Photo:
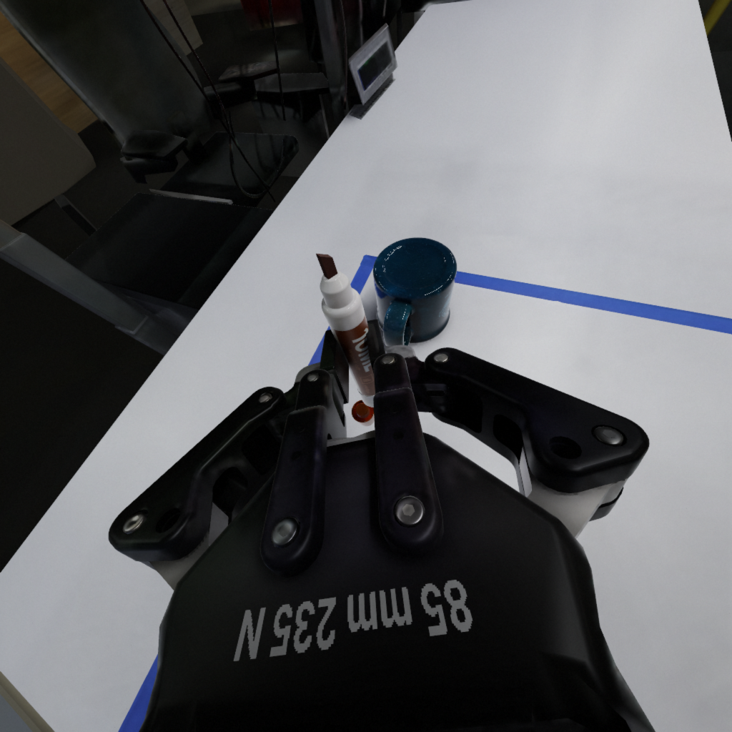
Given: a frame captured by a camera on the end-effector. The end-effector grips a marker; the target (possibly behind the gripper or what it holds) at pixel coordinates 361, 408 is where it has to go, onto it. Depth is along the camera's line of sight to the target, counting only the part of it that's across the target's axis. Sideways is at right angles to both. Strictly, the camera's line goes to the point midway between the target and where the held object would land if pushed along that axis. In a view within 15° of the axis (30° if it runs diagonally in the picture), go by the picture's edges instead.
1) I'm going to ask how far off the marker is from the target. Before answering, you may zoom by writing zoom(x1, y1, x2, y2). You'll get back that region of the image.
zoom(320, 350, 420, 450)
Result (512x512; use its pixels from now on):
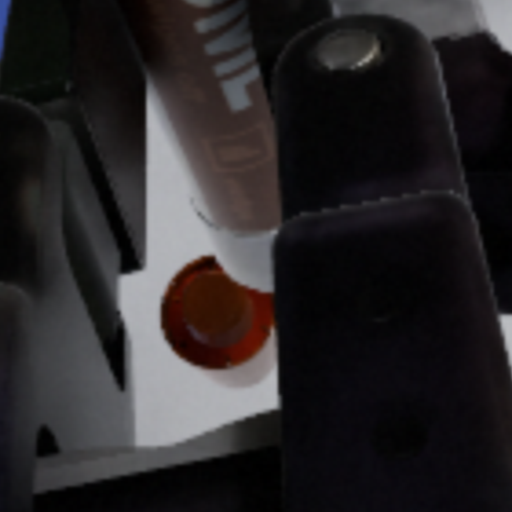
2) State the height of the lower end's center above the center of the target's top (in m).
0.0240
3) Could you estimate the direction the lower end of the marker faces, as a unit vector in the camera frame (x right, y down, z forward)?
[0.19, 0.54, 0.82]
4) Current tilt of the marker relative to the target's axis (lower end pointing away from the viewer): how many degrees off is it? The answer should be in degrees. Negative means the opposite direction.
-7
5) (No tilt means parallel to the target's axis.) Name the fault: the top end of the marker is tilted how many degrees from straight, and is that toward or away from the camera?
7 degrees away from the camera
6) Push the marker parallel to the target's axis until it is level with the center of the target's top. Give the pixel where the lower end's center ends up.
[294, 285]
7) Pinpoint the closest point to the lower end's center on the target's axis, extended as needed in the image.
[185, 249]
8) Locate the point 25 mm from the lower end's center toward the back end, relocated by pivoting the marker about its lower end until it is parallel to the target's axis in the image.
[252, 163]
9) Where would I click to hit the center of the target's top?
[212, 300]
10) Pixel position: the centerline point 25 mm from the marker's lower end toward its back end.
[244, 141]
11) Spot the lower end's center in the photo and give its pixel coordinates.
[276, 232]
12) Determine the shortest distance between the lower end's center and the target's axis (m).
0.0129
